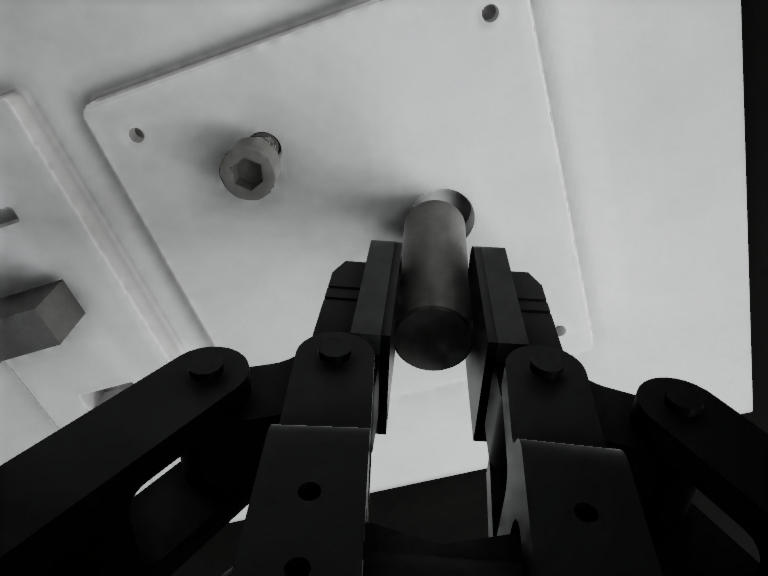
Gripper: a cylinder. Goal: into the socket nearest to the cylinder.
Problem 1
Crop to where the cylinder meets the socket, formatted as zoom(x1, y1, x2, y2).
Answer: zoom(280, 140, 530, 390)
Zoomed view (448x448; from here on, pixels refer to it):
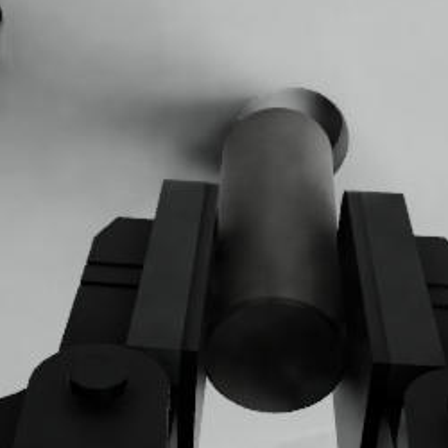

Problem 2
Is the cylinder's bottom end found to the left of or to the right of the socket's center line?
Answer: Left

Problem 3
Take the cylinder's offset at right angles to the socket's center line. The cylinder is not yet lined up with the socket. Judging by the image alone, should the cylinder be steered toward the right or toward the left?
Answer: Toward the right

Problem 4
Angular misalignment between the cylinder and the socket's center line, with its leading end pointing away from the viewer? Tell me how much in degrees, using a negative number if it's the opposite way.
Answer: -1

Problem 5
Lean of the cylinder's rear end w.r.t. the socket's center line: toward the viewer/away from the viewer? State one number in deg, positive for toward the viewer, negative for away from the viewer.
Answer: -1

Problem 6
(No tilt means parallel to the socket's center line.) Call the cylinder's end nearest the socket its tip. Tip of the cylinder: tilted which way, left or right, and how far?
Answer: 4° to the right

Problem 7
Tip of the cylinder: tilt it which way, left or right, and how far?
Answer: 4° to the left

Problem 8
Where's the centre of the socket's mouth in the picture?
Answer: (289, 142)

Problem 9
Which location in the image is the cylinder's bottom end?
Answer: (277, 156)

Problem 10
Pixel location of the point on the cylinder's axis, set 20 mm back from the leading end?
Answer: (276, 224)

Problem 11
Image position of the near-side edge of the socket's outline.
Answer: (282, 88)

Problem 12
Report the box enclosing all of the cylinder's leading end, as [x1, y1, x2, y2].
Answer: [222, 106, 331, 203]

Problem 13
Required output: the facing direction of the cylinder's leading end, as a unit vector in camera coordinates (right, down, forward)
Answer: [0.08, -0.54, 0.84]

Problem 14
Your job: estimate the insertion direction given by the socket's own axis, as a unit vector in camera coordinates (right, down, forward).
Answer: [0.02, -0.51, 0.86]

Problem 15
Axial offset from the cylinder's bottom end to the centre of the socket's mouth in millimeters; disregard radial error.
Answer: 3 mm

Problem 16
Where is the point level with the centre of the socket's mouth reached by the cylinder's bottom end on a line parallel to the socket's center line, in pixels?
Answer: (275, 146)

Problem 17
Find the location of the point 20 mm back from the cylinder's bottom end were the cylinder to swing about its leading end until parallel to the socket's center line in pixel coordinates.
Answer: (285, 220)
